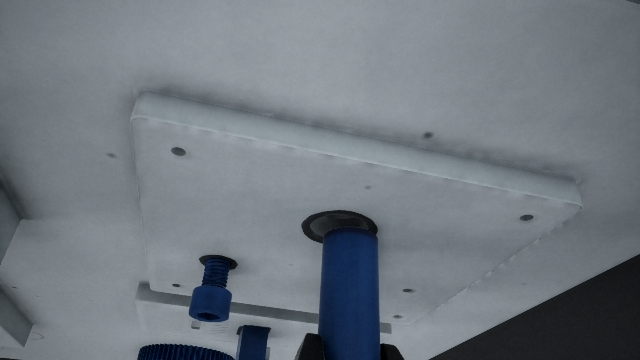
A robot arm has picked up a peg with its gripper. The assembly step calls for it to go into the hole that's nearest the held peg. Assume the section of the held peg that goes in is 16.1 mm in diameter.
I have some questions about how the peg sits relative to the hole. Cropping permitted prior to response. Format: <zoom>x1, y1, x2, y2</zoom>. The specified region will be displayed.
<zoom>220, 140, 440, 360</zoom>
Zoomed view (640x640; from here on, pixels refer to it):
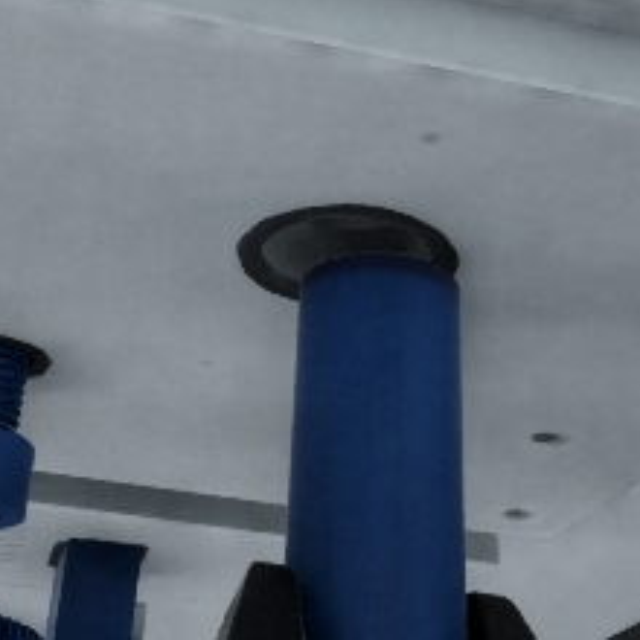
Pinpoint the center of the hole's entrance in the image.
[346, 260]
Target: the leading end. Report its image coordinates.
[379, 286]
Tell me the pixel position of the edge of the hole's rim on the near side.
[347, 217]
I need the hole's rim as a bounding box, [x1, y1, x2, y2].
[260, 217, 433, 298]
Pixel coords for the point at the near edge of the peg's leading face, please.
[381, 248]
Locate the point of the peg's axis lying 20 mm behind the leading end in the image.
[375, 481]
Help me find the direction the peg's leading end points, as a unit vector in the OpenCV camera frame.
[0.05, -0.83, 0.56]
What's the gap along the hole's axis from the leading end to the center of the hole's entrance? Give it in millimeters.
1.2 mm
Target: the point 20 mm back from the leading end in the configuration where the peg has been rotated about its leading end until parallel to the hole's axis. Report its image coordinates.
[375, 481]
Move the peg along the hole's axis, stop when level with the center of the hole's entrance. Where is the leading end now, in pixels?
[379, 276]
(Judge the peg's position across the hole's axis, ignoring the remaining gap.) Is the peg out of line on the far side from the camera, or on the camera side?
On the far side from the camera, 3.2 mm.
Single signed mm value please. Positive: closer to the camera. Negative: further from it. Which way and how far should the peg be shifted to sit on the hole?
3.2
